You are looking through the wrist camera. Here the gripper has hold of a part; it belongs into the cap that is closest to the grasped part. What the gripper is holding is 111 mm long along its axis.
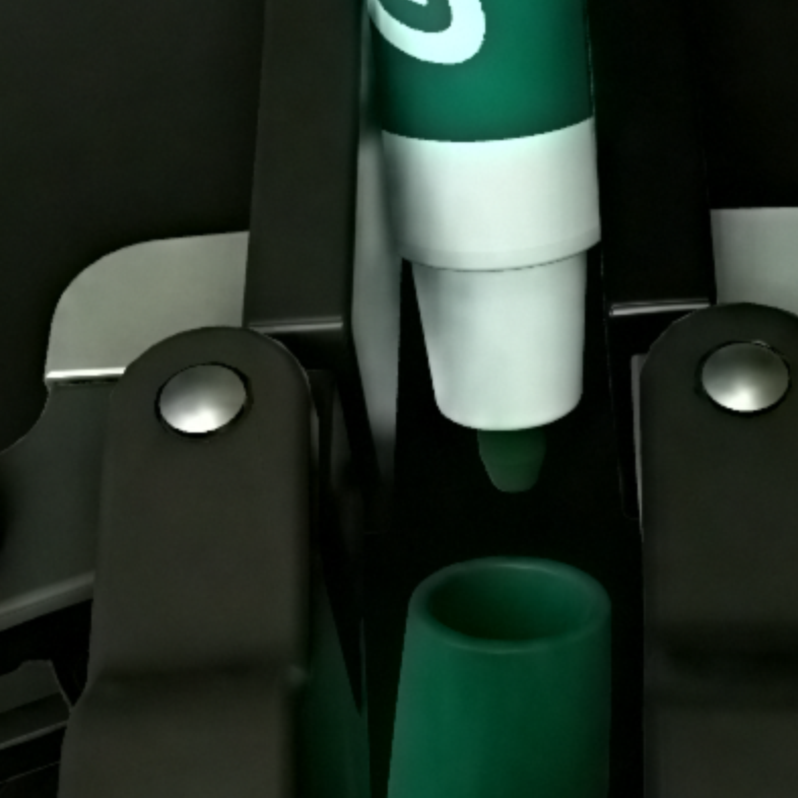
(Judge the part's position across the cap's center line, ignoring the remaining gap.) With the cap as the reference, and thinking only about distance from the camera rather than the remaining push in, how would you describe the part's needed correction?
Further from the camera
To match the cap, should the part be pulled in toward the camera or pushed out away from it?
Pushed out
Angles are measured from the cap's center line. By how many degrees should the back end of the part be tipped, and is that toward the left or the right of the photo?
4°, toward the right.
